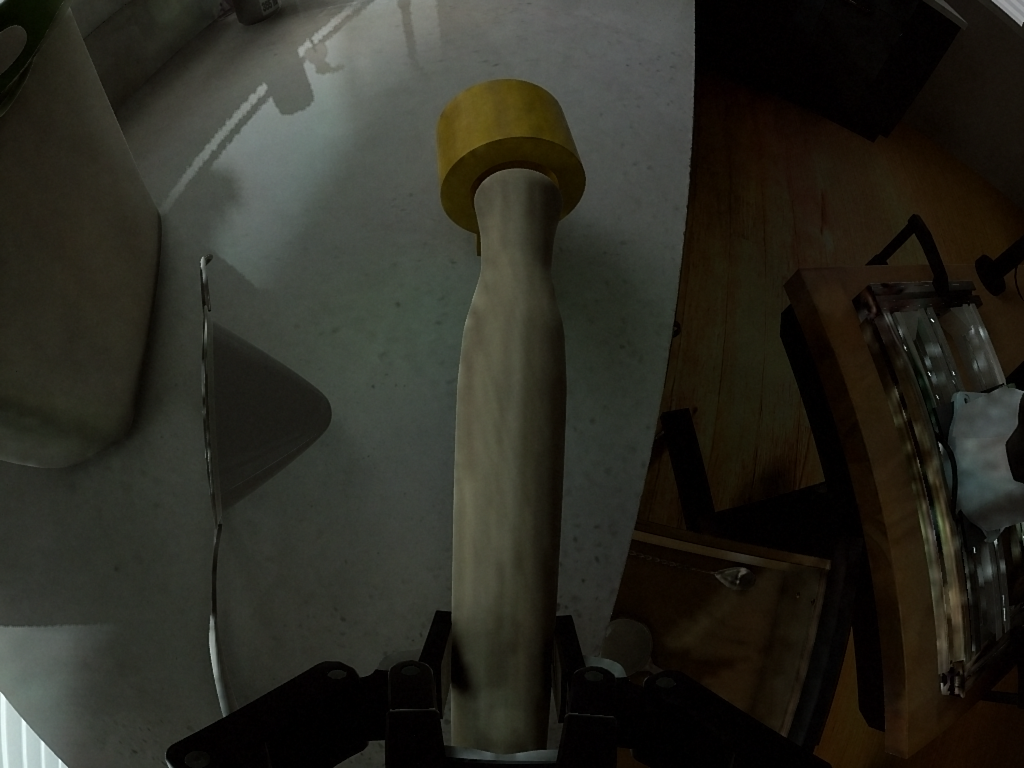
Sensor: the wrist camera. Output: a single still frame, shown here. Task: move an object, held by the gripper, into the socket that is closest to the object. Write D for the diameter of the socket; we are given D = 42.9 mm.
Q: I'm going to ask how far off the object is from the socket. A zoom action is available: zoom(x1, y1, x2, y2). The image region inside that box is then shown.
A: zoom(190, 30, 770, 610)
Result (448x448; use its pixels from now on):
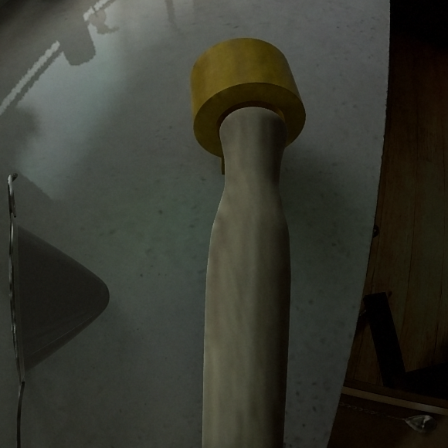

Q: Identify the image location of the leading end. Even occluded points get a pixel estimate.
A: (254, 125)

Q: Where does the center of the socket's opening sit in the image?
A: (250, 126)

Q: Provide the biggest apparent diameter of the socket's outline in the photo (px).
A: 70

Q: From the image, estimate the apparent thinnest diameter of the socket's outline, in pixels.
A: 47

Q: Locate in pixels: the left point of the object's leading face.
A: (224, 127)

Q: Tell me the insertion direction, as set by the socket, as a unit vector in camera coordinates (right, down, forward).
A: [-0.14, -0.93, 0.35]

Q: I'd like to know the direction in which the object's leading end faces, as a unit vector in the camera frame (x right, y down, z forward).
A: [0.03, -0.96, 0.28]

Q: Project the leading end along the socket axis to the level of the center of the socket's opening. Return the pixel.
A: (250, 110)

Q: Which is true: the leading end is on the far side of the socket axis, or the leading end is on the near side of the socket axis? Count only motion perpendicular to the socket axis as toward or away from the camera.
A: Near side

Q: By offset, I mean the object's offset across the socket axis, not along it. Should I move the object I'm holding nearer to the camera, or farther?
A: I should move it farther.

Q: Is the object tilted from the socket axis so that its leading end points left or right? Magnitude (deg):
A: 11° right

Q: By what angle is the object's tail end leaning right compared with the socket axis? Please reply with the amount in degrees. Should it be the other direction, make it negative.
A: -11

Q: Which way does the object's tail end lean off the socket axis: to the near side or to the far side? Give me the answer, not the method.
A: Far side

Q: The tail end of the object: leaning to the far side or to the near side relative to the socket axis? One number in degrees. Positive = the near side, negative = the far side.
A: -3
